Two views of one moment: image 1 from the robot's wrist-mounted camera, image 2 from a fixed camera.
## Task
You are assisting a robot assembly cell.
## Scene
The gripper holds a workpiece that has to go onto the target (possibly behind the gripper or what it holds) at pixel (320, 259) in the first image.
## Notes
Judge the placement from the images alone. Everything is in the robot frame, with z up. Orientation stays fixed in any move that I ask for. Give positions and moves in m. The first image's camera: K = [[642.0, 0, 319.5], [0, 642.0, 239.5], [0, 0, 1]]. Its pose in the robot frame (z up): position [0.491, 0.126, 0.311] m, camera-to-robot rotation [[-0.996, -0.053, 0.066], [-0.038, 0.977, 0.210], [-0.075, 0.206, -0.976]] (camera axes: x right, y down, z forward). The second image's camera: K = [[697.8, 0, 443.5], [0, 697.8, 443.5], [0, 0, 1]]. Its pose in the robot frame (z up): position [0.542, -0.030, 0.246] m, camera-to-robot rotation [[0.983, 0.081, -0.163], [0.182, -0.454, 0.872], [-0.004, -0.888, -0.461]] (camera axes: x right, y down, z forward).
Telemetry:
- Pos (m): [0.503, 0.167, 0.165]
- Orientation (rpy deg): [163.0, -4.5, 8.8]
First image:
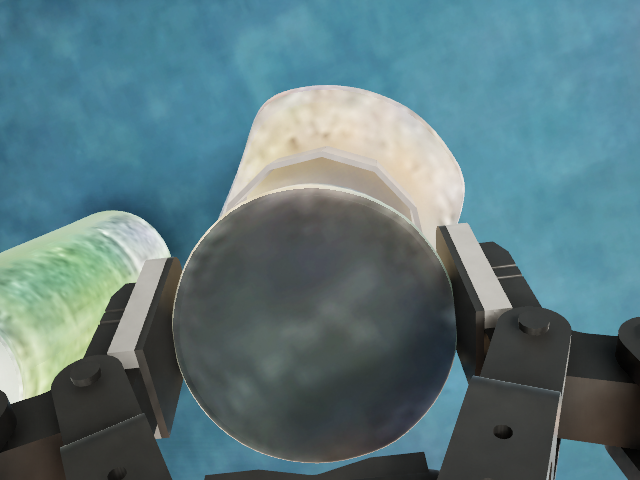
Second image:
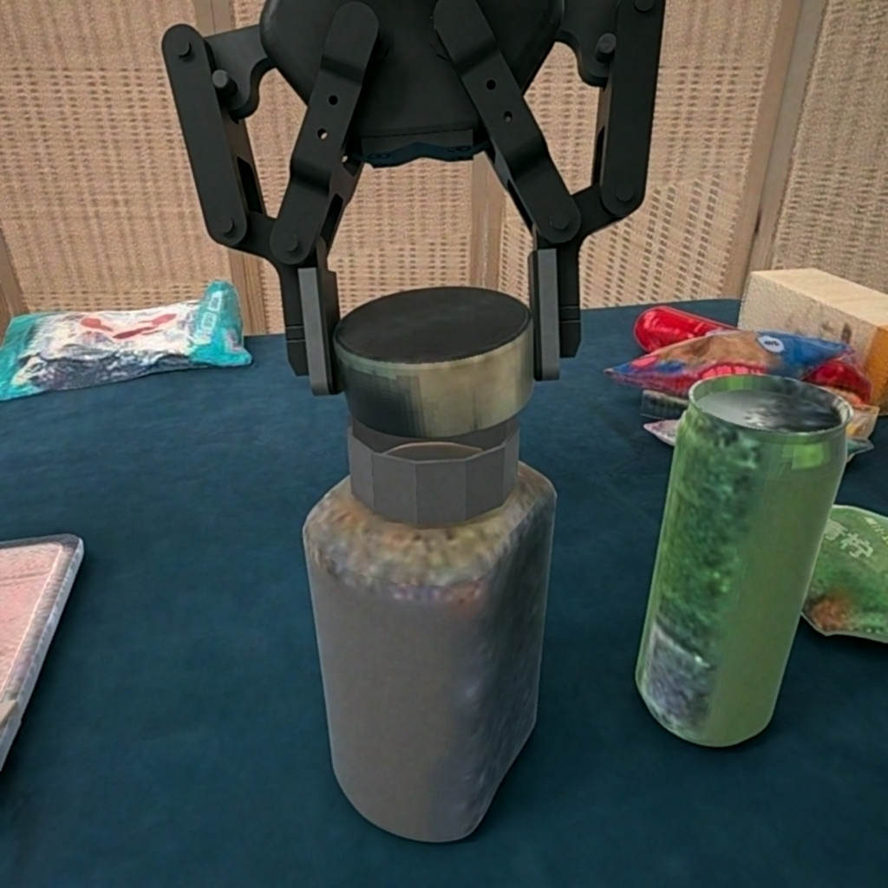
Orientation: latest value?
[163.0, -4.5, 8.8]
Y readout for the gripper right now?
0.167
